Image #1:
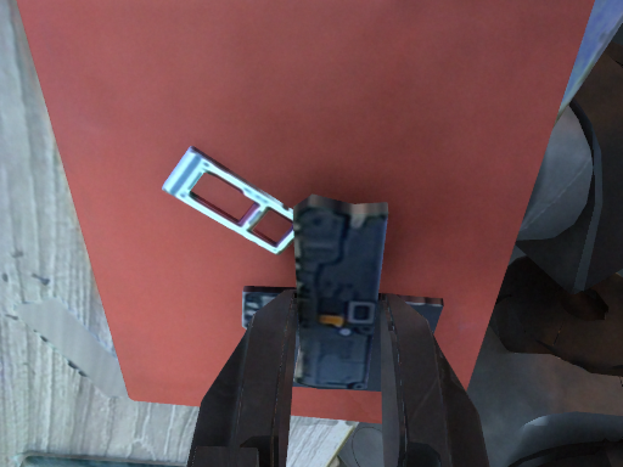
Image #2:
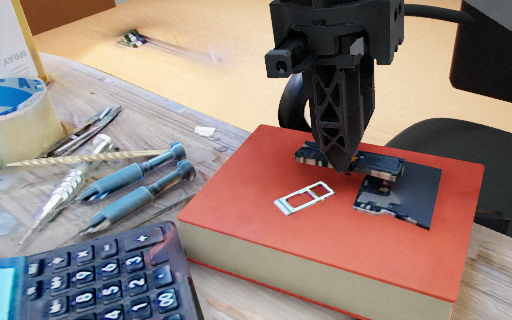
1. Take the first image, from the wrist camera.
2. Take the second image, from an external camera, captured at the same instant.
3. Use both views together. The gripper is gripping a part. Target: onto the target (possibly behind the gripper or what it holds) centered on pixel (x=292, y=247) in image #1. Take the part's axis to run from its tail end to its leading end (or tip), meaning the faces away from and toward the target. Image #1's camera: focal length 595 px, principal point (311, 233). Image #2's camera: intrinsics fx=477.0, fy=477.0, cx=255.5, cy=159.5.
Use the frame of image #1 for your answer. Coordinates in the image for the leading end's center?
(334, 301)
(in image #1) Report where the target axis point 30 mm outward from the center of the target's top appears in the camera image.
(279, 333)
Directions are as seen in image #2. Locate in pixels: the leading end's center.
(348, 162)
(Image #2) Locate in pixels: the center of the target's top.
(334, 190)
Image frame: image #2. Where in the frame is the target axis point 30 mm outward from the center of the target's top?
(335, 150)
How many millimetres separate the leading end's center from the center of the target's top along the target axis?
14.1 mm
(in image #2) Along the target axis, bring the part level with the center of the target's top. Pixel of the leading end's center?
(347, 180)
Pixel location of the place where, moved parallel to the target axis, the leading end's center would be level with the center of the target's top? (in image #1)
(337, 263)
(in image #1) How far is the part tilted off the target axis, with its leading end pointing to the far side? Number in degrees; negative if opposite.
0
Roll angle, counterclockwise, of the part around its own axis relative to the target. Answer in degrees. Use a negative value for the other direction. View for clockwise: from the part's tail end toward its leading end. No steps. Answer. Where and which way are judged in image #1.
1
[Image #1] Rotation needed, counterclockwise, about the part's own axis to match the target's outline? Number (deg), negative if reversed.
-1
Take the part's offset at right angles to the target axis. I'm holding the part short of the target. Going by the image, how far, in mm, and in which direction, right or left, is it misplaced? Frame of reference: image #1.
12.6 mm, right
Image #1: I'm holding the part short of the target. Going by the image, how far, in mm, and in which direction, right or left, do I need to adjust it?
12.6 mm, left
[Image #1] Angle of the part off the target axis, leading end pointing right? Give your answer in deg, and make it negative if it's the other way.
-1
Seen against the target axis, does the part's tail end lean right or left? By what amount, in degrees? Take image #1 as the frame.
right, 1°
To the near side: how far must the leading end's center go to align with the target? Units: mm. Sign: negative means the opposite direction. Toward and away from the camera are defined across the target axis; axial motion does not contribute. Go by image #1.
3.9
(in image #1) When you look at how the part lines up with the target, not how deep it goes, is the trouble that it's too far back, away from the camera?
Yes
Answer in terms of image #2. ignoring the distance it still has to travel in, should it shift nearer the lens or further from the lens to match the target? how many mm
nearer the lens, 10.5 mm
